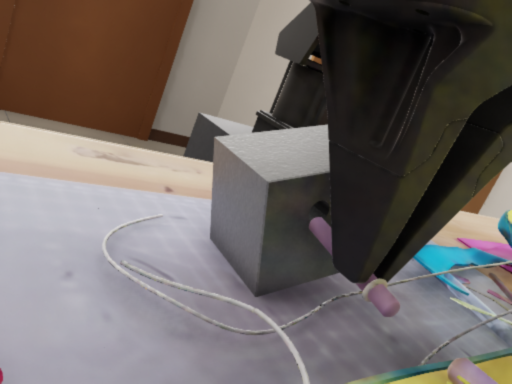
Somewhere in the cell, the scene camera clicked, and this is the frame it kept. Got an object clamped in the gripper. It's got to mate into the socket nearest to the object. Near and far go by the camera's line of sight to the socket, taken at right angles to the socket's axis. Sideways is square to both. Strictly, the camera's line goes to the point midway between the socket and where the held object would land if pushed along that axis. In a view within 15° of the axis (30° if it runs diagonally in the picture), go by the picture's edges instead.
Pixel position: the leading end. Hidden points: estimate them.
(314, 222)

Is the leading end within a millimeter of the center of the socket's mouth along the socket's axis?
No

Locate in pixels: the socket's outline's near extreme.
(312, 206)

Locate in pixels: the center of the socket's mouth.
(319, 211)

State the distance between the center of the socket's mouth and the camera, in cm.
15.7 cm

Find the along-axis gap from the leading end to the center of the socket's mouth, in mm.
4.4 mm

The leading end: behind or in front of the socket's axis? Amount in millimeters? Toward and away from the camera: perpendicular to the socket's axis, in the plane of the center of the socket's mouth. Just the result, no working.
In front, 3.1 mm

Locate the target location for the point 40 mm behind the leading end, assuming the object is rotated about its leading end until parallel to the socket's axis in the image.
(403, 297)

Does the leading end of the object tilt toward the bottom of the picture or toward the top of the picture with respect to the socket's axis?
Up

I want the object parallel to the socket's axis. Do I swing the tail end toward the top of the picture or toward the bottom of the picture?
Up

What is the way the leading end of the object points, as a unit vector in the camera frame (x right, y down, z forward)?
[-0.42, -0.53, 0.74]

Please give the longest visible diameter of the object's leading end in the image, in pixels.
17 px

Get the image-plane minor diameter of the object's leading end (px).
11 px

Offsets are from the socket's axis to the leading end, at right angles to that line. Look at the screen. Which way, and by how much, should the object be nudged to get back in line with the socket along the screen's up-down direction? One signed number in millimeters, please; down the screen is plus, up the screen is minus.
-3.6 mm

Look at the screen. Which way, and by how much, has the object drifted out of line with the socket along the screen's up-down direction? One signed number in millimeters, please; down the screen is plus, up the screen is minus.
+3.6 mm

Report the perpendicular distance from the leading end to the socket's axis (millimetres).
4.7 mm
